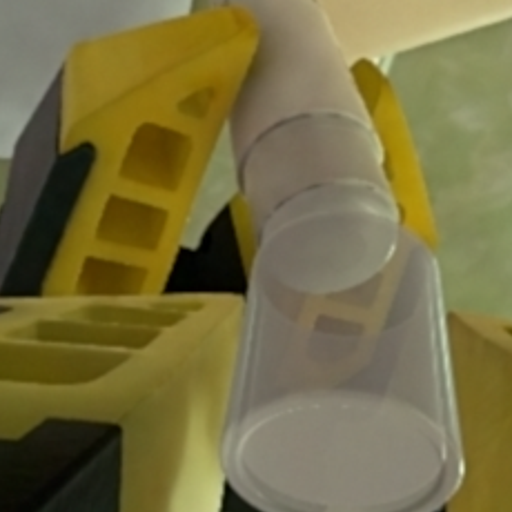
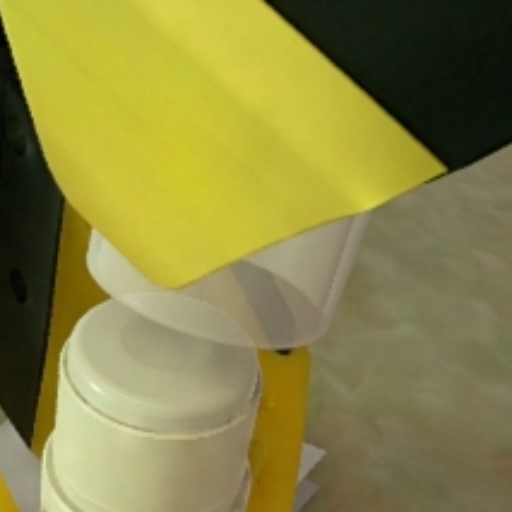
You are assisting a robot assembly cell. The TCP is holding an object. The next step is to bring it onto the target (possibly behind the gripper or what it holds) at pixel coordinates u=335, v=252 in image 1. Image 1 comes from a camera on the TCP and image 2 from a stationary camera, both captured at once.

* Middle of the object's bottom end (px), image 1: [345, 278]
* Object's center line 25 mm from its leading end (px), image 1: [340, 458]
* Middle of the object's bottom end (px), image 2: [209, 289]
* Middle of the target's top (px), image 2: [165, 341]
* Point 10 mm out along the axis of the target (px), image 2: [176, 263]
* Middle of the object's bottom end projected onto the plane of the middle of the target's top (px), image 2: [198, 349]
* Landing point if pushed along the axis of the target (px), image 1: [332, 235]

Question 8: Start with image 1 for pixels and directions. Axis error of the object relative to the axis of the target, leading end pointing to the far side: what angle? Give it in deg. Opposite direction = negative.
6

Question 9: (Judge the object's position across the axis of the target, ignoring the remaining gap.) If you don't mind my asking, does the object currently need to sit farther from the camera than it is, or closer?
farther

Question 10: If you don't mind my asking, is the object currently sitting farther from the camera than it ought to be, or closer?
closer

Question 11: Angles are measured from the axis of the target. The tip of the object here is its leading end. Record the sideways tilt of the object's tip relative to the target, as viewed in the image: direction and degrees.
Right, 15°

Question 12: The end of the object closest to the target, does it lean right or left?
It leans right.

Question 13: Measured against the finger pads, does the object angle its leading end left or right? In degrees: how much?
0 deg
